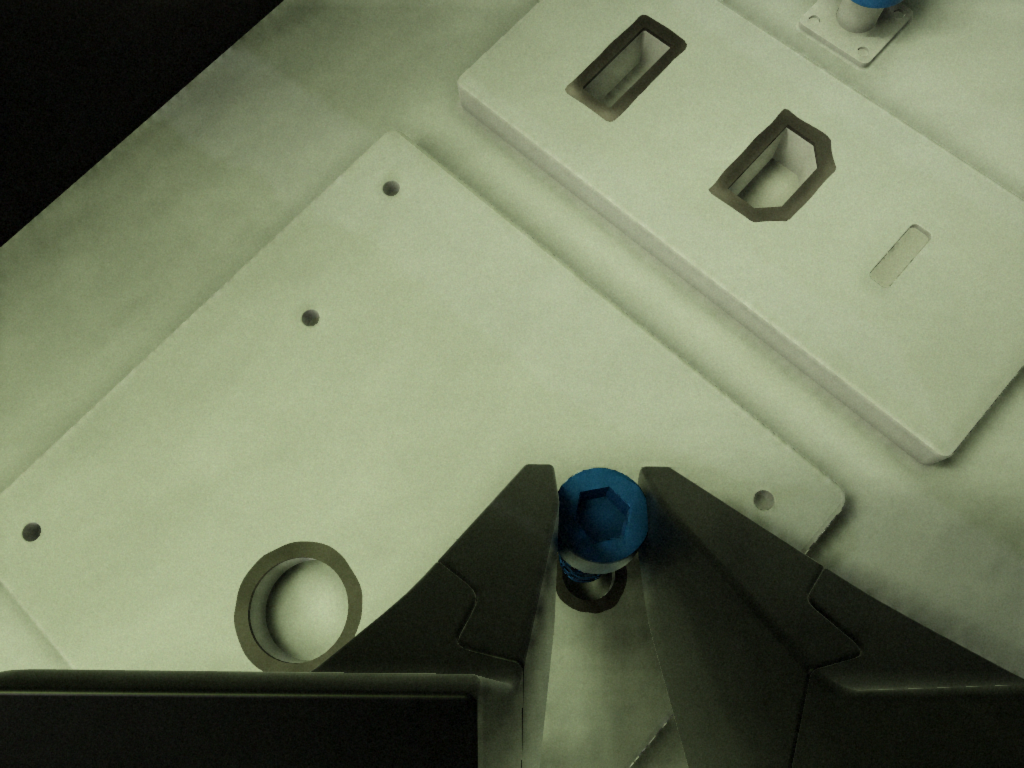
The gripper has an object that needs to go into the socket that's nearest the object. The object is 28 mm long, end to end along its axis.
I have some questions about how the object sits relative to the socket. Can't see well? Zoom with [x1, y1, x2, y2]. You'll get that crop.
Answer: [500, 480, 660, 640]
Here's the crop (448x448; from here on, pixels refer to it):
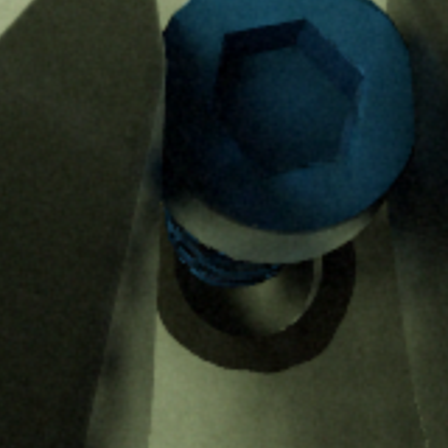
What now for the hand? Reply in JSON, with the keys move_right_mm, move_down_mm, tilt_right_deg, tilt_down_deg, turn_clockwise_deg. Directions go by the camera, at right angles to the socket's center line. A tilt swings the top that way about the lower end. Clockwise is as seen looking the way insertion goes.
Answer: {"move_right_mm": 0.9, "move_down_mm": 2.4, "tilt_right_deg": -4, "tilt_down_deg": 8, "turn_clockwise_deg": 0}
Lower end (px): (233, 216)
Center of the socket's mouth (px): (248, 260)
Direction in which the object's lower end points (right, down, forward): [0.00, 0.41, 0.91]
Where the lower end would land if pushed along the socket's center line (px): (232, 218)
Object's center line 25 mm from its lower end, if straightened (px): (245, 182)
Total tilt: 9°
